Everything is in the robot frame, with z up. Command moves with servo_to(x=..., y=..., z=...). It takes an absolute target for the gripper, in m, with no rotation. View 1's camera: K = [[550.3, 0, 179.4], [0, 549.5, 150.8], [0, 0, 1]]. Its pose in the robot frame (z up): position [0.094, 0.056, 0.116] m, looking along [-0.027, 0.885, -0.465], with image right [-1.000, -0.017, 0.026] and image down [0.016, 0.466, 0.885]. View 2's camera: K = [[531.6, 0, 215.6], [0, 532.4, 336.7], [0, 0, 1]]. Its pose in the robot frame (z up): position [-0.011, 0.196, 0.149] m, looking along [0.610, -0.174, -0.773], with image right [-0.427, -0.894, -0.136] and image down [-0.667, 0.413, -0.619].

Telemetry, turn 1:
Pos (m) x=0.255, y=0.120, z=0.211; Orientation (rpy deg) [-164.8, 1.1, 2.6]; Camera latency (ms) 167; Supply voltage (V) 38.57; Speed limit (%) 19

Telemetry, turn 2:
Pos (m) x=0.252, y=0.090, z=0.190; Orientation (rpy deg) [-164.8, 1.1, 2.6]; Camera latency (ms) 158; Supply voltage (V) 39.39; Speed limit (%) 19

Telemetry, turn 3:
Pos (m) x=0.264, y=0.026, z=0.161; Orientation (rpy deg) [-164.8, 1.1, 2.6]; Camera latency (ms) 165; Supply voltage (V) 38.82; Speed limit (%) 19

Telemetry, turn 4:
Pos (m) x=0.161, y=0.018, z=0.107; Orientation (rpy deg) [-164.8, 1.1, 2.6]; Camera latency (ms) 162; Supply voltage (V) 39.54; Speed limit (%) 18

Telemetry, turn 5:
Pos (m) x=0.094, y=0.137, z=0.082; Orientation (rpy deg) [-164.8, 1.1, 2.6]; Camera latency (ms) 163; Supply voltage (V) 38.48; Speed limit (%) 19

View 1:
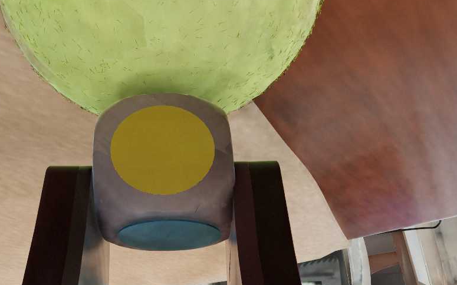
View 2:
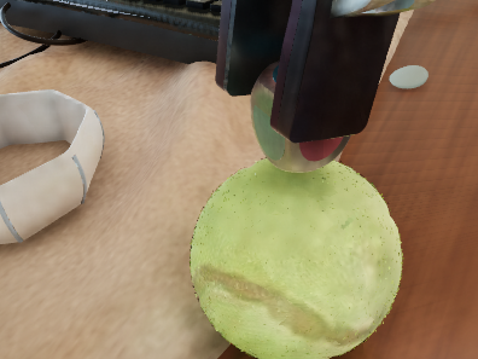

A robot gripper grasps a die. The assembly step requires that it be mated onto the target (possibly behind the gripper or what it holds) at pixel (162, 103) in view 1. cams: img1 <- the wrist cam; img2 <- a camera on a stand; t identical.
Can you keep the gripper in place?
servo_to(x=0.094, y=0.137, z=0.082)
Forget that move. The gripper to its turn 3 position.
servo_to(x=0.264, y=0.026, z=0.161)
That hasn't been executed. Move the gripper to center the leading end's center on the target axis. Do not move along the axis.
servo_to(x=0.094, y=0.141, z=0.082)
